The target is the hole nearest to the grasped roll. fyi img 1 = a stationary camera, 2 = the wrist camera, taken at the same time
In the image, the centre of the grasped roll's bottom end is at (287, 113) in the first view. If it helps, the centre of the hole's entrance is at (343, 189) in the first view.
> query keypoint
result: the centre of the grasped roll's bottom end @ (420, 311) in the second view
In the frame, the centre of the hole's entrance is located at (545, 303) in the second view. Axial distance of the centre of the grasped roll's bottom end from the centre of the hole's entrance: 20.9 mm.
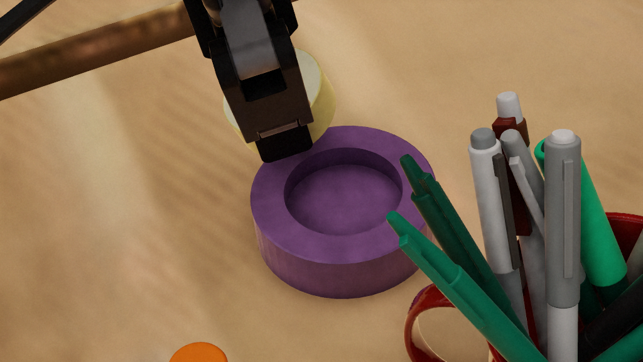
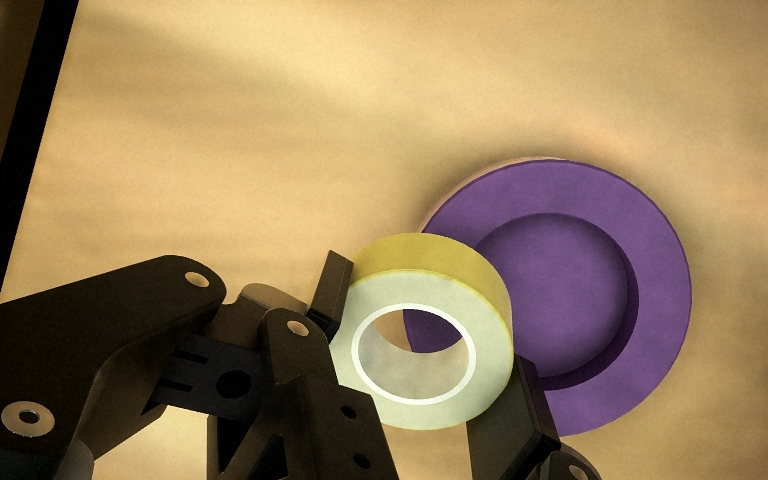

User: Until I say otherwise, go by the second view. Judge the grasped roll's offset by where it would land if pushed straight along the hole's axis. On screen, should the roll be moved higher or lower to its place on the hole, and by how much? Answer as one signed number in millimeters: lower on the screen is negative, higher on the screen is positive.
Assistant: -2.7 mm

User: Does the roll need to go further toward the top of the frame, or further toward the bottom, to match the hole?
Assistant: Further toward the bottom

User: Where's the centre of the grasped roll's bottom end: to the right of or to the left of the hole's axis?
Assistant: left

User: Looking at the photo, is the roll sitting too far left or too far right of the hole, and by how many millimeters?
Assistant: Too far left, 34.7 mm

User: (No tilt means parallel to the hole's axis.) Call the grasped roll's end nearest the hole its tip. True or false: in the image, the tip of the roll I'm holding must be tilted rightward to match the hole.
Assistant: False

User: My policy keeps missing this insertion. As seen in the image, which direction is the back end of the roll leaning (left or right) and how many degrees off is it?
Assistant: Left, 5 degrees

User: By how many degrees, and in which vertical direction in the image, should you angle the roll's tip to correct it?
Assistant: 19° down
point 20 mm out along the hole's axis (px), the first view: (339, 157)
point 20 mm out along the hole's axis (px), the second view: (559, 323)
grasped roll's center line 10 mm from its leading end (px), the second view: (416, 335)
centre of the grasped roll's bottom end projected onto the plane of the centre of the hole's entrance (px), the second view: (420, 292)
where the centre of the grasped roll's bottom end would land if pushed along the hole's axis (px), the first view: (292, 147)

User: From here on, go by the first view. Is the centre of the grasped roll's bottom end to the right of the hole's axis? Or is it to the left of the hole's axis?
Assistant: left

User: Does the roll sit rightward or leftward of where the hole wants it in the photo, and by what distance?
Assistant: Leftward, 19.7 mm
